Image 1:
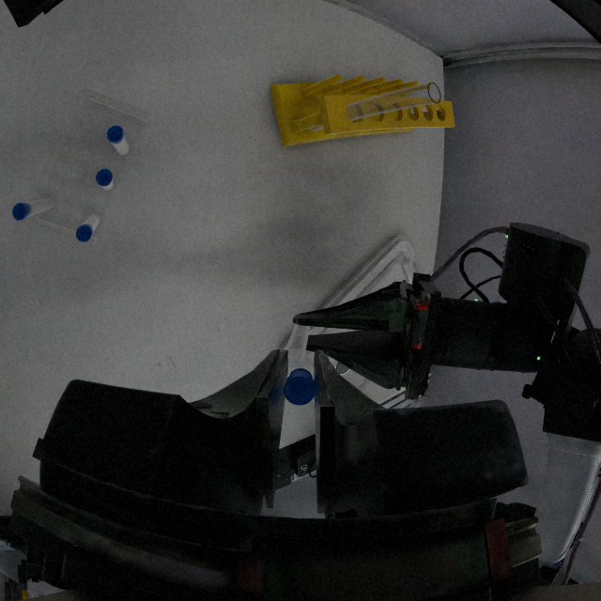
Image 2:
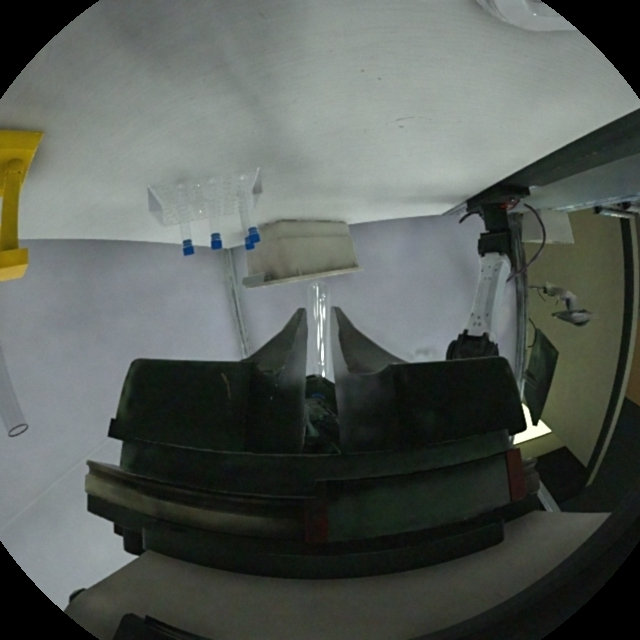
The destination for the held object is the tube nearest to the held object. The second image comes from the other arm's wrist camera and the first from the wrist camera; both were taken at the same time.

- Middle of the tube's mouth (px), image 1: (293, 357)
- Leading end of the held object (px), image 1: (300, 378)
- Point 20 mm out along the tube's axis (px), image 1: (289, 372)
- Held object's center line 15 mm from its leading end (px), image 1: (299, 389)
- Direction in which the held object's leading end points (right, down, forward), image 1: [0.04, -0.06, 1.00]
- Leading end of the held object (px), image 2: (318, 398)
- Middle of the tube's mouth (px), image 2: (321, 370)
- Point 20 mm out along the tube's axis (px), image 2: (321, 384)
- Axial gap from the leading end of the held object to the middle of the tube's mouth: 31.3 mm
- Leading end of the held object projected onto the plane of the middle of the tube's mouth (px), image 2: (316, 378)
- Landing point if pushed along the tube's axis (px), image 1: (305, 353)

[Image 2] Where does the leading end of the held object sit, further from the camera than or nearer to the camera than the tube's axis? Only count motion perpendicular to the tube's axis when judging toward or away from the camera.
Nearer

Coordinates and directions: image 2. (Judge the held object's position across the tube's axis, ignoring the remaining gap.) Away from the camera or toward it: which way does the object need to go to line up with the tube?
away

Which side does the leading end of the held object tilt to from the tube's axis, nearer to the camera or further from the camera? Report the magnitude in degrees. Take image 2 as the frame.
Hard to tell from this view: probably between 8 deg nearer and 20 deg further. I'd look again from closer, or from another side.

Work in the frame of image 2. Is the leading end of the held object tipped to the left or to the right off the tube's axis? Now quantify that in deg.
Can't tell exactly from this view: somewhere between 8 deg left and 20 deg right. A closer look or another angle would help.
